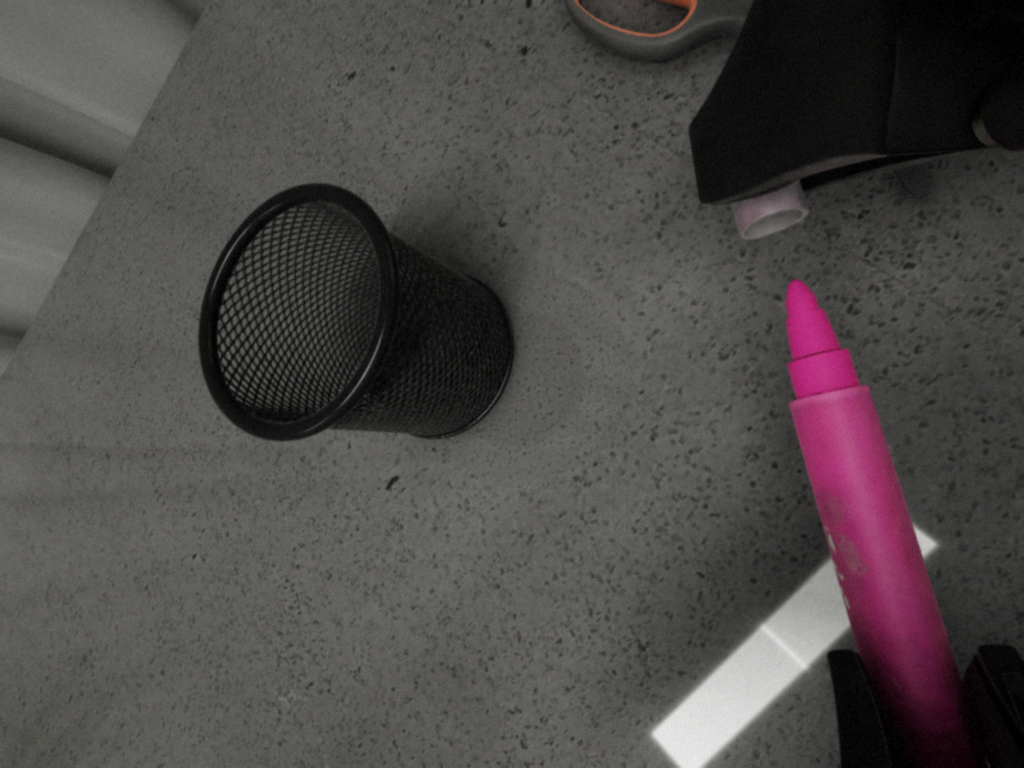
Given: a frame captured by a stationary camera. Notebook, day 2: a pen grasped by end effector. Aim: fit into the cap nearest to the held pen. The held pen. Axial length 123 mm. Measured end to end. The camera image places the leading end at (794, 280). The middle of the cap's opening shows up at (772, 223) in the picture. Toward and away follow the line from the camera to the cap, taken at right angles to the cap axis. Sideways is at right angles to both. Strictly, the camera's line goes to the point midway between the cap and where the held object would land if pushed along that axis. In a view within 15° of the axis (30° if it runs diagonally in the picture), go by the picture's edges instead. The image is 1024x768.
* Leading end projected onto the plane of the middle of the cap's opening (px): (773, 211)

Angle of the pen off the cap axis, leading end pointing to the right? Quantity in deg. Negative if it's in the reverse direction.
0

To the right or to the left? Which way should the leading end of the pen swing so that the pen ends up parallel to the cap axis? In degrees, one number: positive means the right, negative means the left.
0
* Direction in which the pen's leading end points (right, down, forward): [-0.19, -0.97, 0.16]

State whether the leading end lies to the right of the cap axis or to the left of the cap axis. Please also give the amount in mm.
0.8 mm right

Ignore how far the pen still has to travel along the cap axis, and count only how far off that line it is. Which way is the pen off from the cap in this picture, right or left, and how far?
Right, 0.8 mm
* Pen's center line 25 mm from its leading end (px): (827, 393)
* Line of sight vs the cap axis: 72°
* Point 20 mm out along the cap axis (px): (797, 304)
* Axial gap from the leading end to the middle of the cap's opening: 16.1 mm
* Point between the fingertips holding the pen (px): (910, 662)

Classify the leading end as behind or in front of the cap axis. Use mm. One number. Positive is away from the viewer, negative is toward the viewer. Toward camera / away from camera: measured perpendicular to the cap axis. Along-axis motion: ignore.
-8.1

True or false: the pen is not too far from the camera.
True
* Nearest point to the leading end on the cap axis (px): (792, 288)
